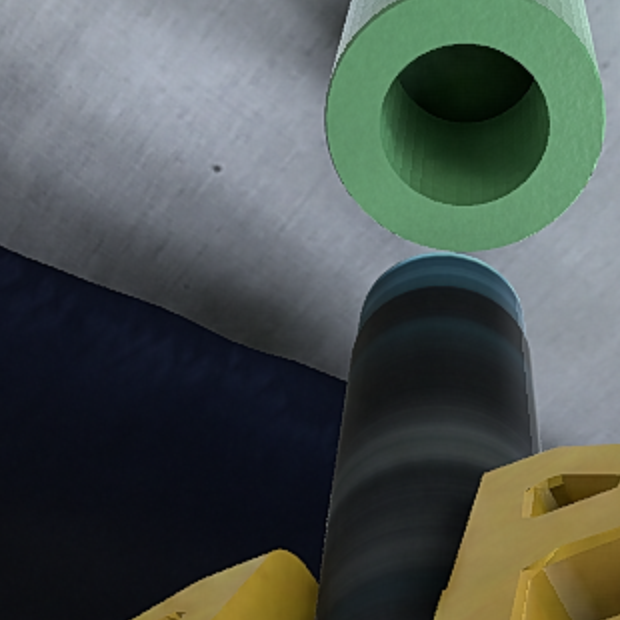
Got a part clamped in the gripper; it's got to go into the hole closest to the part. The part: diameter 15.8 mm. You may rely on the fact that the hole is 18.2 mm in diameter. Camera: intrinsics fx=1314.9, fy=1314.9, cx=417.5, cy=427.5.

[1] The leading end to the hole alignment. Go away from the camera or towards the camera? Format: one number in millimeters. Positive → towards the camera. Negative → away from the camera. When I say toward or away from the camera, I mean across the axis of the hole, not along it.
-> 6.3
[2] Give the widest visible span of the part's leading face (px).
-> 165 px
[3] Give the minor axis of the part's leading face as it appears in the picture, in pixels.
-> 143 px
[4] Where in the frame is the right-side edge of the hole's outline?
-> (549, 130)
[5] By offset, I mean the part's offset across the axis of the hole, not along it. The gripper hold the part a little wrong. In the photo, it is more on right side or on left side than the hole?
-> Left side
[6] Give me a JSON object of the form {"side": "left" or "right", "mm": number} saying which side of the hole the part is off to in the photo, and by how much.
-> {"side": "left", "mm": 1.4}
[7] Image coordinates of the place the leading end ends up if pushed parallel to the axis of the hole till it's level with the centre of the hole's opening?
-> (448, 181)
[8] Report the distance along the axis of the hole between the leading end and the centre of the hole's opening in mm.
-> 31.1 mm
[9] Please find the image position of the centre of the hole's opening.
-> (464, 127)
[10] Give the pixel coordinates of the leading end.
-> (441, 325)
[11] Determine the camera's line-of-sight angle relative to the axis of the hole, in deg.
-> 21.8 deg
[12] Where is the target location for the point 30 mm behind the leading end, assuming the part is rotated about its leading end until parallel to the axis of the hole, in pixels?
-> (431, 537)
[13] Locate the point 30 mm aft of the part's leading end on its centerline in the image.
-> (438, 536)
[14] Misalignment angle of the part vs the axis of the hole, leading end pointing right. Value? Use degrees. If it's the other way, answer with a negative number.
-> -0.9
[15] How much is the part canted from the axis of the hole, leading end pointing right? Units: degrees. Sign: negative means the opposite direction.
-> -0.9
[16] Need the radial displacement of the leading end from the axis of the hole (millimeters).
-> 6.4 mm
